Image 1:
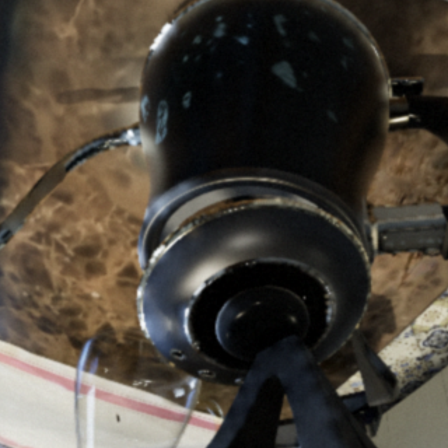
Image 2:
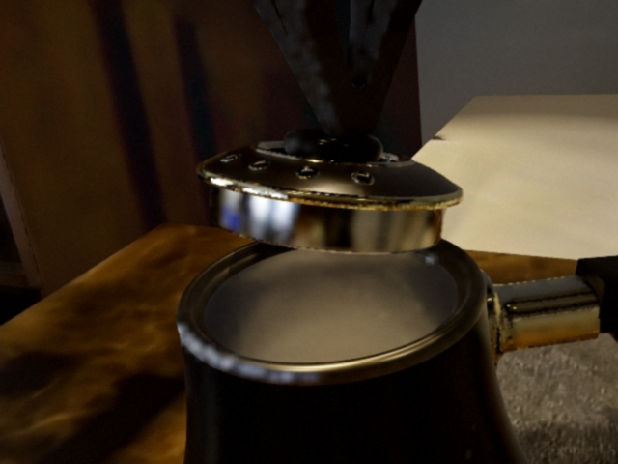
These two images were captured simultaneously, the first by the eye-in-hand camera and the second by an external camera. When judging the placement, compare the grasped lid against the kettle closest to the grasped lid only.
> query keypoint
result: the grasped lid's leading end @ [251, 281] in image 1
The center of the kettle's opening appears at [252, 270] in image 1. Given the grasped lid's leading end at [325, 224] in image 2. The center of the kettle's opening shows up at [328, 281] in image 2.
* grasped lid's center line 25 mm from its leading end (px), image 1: [263, 327]
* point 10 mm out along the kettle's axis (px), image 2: [324, 251]
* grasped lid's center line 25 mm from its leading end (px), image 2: [333, 142]
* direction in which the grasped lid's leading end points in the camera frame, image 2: [-0.09, 0.97, 0.21]
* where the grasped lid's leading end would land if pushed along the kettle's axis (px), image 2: [330, 267]
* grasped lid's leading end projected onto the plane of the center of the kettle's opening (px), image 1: [253, 253]
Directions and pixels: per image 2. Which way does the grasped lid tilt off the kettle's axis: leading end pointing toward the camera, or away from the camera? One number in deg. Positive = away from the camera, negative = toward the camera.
-10
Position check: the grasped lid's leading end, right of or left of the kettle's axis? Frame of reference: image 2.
right
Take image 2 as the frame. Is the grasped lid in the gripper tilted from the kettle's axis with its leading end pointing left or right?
left
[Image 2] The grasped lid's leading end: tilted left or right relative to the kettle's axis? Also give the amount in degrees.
left, 12°
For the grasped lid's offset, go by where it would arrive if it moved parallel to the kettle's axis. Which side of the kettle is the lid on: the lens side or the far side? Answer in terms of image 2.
the far side
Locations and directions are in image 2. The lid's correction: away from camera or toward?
Toward the camera.
